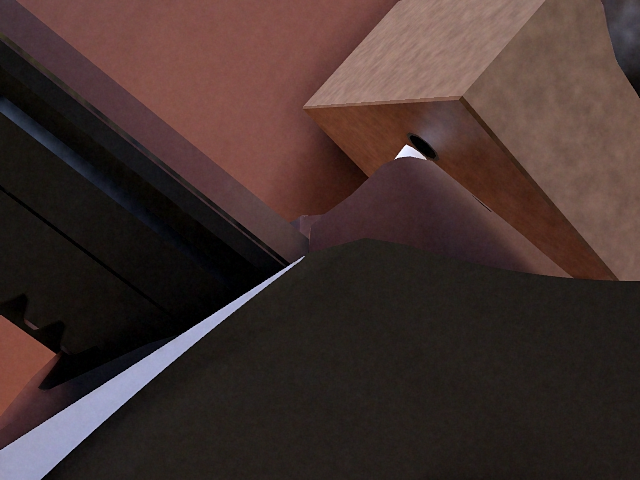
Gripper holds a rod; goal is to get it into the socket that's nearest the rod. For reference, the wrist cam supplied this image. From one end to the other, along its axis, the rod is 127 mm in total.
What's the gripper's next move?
Swing the rod's rear end 4° to the left and 5° nearer to the camera, pivoting on its leading end. Move the rod 2.4 mm nearer to the camera. Then guide it straight in.
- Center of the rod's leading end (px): [416, 153]
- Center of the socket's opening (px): [422, 147]
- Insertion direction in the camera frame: [0.65, -0.75, 0.11]
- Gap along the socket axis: 1.0 mm
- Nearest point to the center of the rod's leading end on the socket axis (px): [419, 151]
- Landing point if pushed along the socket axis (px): [420, 149]
